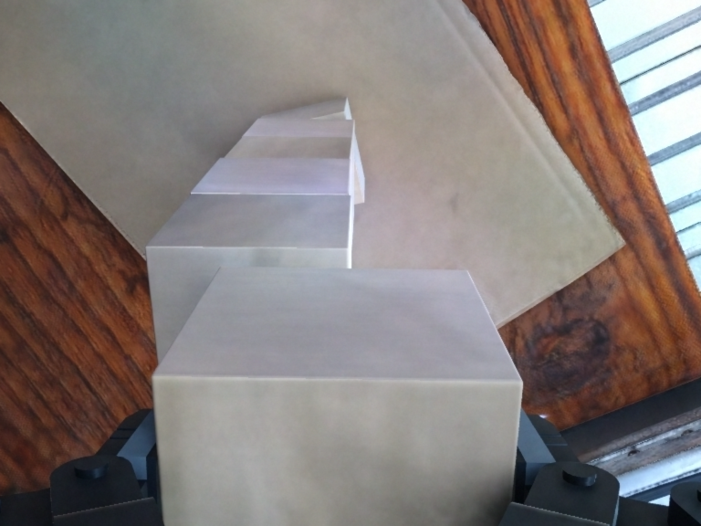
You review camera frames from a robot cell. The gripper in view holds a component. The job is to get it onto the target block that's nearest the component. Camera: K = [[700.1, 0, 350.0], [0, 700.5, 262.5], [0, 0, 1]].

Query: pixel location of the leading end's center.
(342, 381)

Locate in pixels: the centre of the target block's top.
(251, 341)

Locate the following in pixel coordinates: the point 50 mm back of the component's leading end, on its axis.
(337, 507)

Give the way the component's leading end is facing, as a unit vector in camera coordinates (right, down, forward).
[0.01, -0.30, 0.95]

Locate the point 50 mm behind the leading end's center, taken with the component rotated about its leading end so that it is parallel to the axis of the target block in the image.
(333, 520)

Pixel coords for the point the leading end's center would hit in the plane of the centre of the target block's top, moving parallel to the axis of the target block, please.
(346, 321)

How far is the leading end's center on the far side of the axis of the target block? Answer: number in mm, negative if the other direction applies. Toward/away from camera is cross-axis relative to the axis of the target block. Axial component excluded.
-12.7

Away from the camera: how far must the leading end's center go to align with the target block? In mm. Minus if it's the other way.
12.7

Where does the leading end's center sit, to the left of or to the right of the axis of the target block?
right

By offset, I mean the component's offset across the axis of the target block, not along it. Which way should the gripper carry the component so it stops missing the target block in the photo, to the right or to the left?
It should carry it to the left.

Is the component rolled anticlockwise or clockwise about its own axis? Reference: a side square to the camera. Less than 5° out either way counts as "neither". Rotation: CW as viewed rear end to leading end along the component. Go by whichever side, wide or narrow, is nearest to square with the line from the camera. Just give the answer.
neither

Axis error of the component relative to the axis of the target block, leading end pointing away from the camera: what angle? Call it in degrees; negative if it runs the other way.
3.6

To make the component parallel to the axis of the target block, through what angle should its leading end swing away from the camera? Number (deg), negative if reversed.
-3.6

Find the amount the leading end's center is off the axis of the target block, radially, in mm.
29.7 mm
